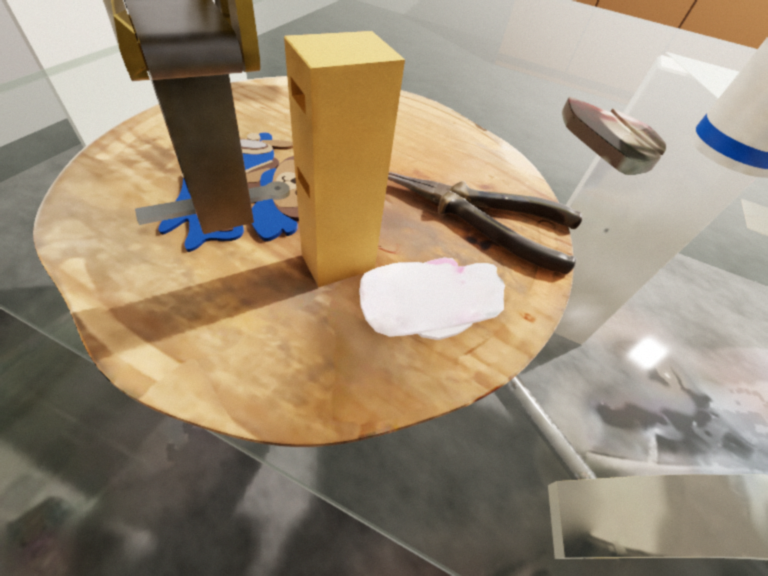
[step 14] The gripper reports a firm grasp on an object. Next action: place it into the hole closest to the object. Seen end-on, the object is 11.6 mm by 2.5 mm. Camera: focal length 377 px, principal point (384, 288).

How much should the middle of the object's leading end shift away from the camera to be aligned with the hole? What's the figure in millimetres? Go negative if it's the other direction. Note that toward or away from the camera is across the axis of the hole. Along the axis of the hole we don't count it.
-1.5

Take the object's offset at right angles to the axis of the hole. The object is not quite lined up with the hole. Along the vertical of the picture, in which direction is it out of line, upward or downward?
Downward

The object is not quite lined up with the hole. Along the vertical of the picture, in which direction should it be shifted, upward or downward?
Upward

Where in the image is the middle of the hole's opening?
(303, 182)

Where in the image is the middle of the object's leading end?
(289, 188)

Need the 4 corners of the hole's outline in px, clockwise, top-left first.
(297, 165), (309, 185), (310, 199), (298, 179)

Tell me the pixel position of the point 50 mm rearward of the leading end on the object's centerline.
(178, 208)

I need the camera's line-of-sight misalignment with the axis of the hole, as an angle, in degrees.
75.7°

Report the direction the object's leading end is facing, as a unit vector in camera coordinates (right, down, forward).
[0.88, -0.28, 0.39]

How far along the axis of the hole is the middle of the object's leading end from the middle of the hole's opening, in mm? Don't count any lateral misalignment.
7.3 mm

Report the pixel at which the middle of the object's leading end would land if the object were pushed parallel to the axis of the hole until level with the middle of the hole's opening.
(303, 185)

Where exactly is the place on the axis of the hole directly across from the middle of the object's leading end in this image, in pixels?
(289, 185)
